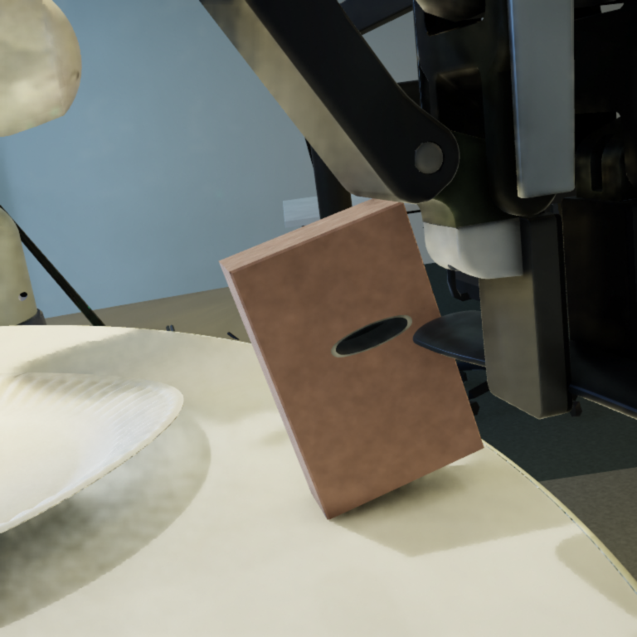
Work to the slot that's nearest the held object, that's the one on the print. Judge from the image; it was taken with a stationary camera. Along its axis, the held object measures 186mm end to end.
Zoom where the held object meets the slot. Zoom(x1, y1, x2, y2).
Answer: zoom(270, 220, 530, 480)
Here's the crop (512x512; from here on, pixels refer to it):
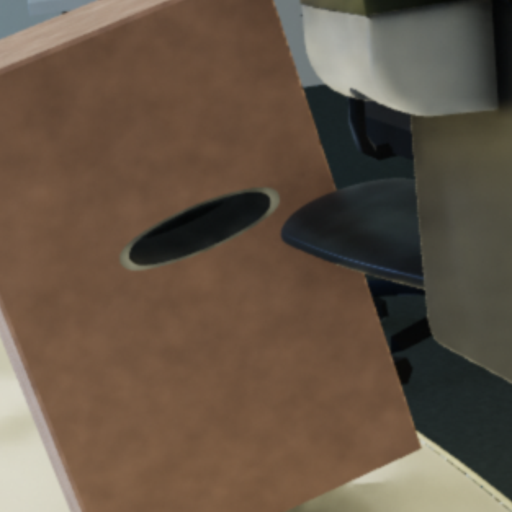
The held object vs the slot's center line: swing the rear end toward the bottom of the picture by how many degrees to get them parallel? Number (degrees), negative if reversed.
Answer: 5
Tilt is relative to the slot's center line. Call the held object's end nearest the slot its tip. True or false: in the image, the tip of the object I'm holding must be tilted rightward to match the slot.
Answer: True
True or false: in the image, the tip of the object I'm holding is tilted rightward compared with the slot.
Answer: False
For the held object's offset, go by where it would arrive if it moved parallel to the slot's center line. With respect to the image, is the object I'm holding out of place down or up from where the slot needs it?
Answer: up
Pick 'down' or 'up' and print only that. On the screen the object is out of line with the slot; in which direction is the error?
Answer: up
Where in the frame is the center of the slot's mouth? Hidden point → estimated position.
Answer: (200, 228)
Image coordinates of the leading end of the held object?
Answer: (321, 203)
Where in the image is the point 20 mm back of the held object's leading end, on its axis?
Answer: (384, 222)
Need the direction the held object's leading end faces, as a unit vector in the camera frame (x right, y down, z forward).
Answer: [-0.27, -0.11, 0.96]
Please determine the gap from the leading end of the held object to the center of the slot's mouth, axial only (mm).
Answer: 17.4 mm
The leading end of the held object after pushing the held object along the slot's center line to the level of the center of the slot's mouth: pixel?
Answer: (278, 178)
